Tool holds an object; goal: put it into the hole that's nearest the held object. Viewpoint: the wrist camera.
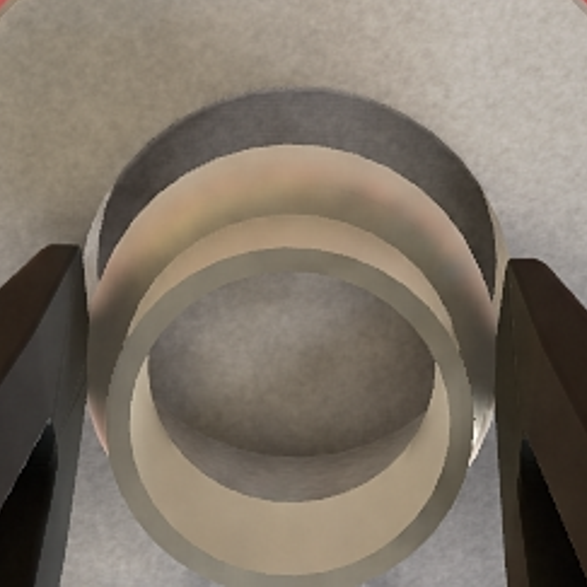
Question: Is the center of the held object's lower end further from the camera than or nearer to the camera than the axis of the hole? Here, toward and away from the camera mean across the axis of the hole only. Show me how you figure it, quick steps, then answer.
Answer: Leading end at (292, 338), hole at (296, 300)
Gap along the axis ≈ 4.7 mm
Pushed straight in, it lands at (293, 321)
Its miss has a component of 21.3 px further from the camera
Scale that way ≈ 9.78 px/mm
Offset = 21.3 / 9.78 = 2.2 mm
So: further
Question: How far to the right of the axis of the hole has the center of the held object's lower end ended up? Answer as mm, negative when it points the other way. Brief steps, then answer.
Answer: Leading end at (292, 338), hole at (296, 300)
Gap along the axis ≈ 4.7 mm
Pushed straight in, it lands at (293, 321)
Its miss has a component of 2.4 px to the left
Scale that way ≈ 10.1 px/mm
Offset = 2.4 / 10.1 = 0.2 mm
So: -0.2
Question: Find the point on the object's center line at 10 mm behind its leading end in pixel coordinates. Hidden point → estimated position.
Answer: (291, 383)
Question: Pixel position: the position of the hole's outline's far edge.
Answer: (290, 507)
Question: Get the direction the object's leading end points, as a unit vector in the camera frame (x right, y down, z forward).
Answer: [-0.01, -0.13, 0.99]
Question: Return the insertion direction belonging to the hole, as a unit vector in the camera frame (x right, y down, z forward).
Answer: [-0.01, -0.11, 0.99]
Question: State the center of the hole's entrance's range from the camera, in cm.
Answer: 12.7 cm
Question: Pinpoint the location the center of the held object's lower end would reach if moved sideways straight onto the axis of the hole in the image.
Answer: (295, 316)
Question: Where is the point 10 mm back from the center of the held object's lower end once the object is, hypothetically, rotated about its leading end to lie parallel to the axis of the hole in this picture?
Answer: (291, 381)
